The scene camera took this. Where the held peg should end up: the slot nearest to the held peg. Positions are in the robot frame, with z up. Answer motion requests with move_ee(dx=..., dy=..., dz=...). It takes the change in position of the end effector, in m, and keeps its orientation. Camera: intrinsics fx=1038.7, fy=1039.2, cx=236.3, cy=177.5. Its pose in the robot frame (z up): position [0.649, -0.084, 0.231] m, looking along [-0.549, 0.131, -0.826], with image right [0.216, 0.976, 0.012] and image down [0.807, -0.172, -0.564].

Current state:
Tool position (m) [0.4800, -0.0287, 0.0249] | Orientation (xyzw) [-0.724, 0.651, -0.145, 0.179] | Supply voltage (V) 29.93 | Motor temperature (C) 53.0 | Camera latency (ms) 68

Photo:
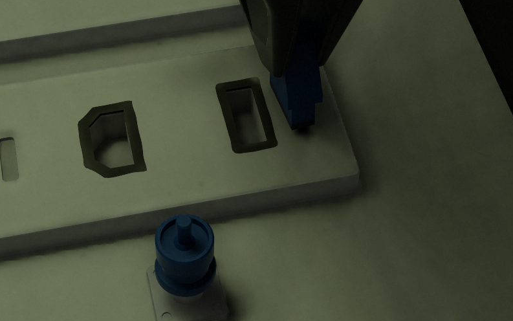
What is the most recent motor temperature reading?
53.0 C
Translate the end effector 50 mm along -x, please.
move_ee(dx=-0.0500, dy=0.0000, dz=0.0000)
